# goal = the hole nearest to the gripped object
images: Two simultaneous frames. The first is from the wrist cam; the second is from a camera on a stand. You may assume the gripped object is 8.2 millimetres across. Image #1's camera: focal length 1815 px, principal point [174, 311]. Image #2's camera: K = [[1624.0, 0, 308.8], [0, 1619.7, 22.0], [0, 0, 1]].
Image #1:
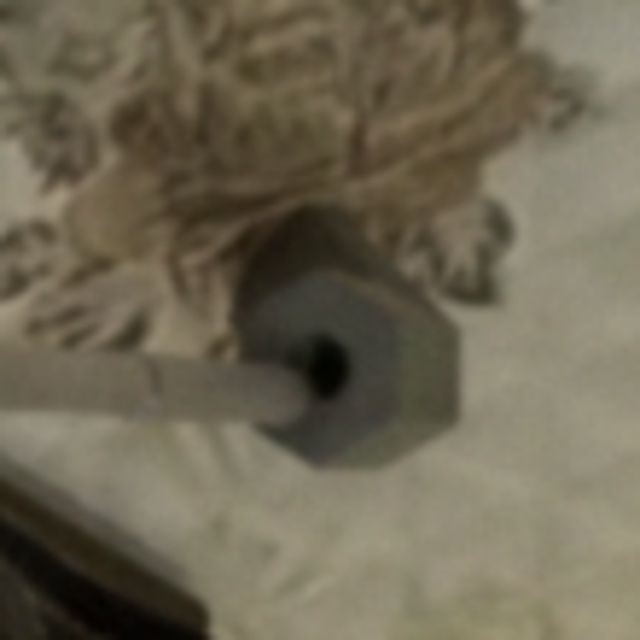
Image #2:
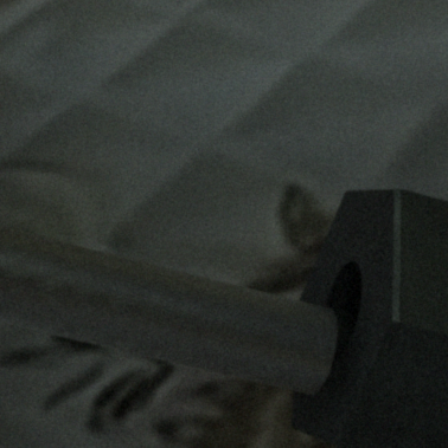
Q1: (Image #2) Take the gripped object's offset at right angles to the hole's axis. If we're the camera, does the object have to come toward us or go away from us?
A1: away from us
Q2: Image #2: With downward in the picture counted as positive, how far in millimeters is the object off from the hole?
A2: +4.2 mm
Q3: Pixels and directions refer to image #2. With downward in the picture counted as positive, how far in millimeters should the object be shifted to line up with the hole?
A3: -4.2 mm
